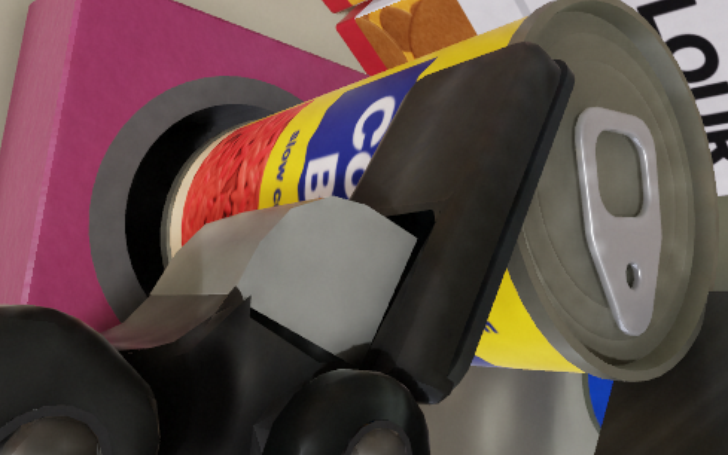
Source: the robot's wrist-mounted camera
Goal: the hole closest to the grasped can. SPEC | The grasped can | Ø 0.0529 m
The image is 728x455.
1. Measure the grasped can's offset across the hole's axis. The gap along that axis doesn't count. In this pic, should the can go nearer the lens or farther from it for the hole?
Nearer
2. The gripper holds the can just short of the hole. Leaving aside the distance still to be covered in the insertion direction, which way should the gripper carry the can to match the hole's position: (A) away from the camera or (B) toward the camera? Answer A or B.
B
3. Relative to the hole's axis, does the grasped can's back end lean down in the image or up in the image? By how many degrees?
up, 1°
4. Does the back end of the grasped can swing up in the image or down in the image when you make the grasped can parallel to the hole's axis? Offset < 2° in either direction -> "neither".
neither
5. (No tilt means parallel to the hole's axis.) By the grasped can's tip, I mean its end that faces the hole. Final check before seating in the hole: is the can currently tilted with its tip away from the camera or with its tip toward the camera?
It is tilted with its tip 4° away from the camera.
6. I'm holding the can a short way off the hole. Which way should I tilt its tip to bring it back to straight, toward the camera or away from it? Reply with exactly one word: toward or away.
toward
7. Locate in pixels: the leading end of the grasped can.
[281, 234]
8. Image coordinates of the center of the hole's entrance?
[250, 221]
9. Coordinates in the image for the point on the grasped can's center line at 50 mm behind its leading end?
[428, 211]
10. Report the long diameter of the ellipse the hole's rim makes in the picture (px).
242 px
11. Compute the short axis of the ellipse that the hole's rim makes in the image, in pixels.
220 px
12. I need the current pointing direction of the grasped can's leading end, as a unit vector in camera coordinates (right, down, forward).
[-0.74, 0.15, 0.66]
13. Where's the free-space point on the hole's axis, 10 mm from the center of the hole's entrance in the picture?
[277, 218]
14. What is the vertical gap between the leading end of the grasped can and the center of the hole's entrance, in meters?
0.004 m
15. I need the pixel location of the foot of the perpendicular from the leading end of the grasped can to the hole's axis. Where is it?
[260, 220]
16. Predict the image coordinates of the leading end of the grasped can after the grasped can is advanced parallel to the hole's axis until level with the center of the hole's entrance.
[272, 235]
